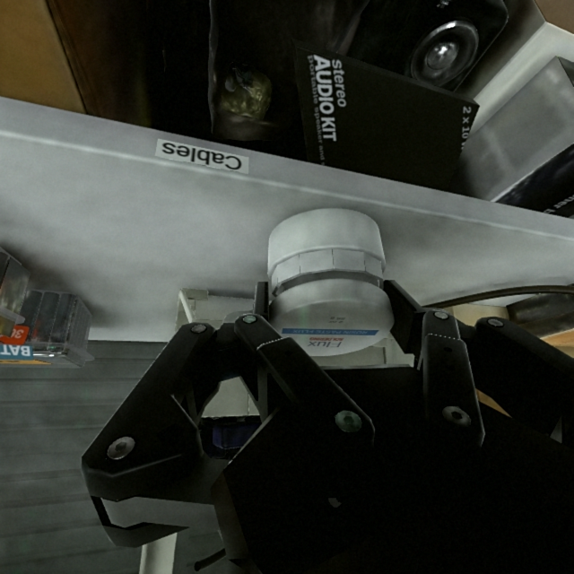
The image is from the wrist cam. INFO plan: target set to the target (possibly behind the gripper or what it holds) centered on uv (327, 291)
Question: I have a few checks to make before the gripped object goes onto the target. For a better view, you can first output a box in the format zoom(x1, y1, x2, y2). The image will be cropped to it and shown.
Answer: zoom(210, 200, 400, 390)
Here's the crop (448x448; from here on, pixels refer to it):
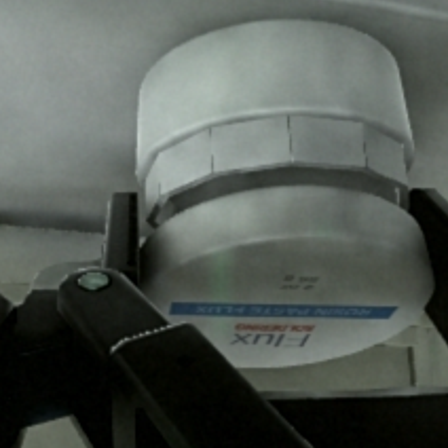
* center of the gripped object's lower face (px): (275, 263)
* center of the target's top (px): (277, 216)
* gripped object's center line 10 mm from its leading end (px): (281, 304)
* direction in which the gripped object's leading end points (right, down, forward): [-0.04, -0.83, 0.55]
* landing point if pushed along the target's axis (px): (272, 226)
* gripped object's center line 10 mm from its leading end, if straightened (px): (279, 307)

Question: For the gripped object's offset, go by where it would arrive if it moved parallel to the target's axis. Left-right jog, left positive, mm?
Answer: -1.1 mm

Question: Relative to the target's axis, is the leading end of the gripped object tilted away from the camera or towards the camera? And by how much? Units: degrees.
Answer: away, 12°

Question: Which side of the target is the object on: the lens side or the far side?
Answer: the far side

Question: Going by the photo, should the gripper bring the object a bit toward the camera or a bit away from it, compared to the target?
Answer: A bit toward the camera, 6.3 mm.

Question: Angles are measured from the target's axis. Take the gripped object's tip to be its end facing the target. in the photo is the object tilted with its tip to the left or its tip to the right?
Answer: left

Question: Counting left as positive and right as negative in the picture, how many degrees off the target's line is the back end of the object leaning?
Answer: -3°
